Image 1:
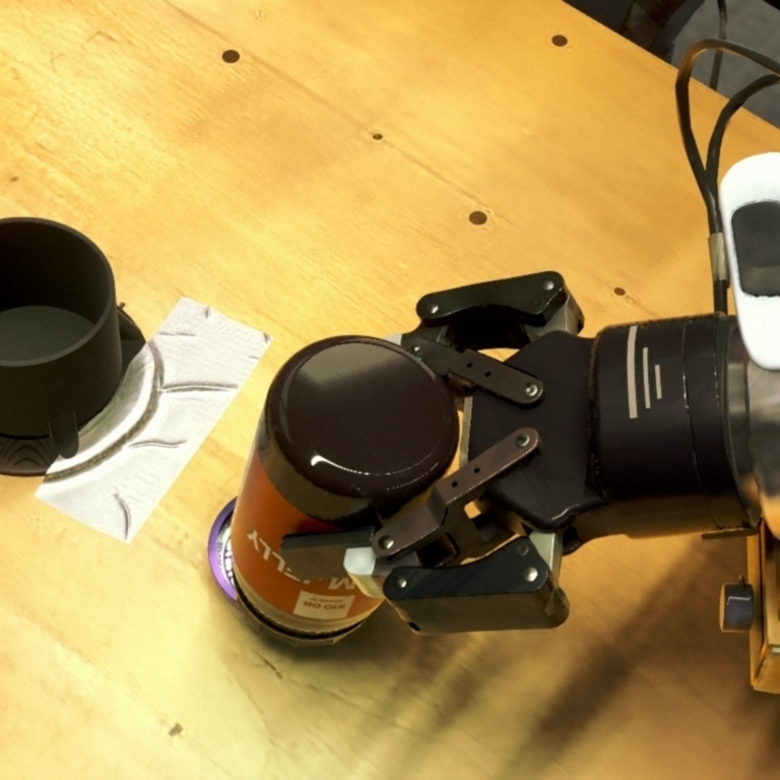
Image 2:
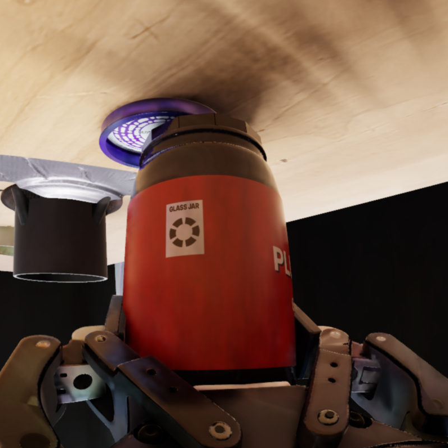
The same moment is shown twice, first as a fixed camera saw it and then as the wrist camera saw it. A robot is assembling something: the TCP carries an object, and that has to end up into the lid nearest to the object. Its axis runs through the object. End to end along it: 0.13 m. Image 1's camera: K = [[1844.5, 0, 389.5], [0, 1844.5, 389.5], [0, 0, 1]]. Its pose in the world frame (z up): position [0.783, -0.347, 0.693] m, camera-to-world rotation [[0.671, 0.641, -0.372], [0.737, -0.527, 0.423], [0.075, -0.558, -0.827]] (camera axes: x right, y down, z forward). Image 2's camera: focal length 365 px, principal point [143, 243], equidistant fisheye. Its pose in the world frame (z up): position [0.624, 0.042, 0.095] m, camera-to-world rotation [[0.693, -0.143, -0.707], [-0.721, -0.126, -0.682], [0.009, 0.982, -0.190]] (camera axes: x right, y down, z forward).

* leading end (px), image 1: [303, 582]
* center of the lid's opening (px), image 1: [287, 548]
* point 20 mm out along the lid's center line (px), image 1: [288, 524]
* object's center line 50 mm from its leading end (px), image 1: [326, 521]
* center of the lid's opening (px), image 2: [162, 145]
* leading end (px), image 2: [201, 148]
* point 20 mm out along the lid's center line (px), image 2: [163, 180]
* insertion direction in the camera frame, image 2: [-0.01, -0.98, 0.19]
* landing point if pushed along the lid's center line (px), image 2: [201, 138]
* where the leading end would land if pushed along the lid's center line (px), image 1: [302, 589]
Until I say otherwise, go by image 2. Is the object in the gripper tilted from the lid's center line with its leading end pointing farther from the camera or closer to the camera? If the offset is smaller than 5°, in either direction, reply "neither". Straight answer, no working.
farther
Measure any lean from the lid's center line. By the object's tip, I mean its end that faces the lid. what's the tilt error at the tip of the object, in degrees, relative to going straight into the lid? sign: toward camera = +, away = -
-8.2°
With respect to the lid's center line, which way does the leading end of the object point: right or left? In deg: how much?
right, 1.0°
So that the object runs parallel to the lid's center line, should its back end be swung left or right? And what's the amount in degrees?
right, 1.0°
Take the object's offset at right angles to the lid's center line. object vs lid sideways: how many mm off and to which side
19.8 mm, right
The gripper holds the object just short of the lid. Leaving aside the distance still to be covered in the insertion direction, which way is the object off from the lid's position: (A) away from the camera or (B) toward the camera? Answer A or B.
B
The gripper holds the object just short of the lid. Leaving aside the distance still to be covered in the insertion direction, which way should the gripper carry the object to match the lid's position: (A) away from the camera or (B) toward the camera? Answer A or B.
A
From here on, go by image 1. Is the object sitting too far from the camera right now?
No
